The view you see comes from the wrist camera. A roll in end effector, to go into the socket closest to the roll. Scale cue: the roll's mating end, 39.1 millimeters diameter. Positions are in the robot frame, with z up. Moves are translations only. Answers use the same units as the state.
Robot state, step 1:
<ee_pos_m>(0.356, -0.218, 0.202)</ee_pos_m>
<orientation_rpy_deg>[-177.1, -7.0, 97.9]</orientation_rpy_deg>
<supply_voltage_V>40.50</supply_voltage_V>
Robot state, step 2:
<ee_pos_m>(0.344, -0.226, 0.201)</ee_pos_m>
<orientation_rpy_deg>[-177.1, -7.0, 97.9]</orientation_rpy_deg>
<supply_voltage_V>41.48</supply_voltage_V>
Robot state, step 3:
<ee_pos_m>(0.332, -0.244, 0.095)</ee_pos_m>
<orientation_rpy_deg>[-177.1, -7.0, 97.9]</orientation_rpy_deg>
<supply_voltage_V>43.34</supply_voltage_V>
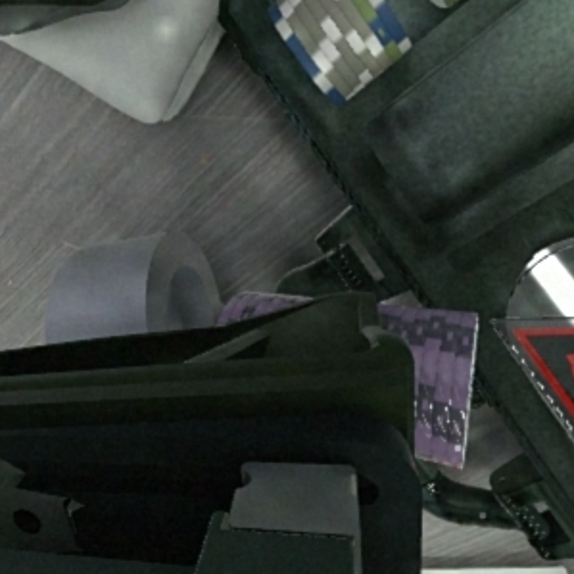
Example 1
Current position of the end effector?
(0.332, -0.244, 0.095)

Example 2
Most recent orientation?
[-177.1, -7.0, 97.9]
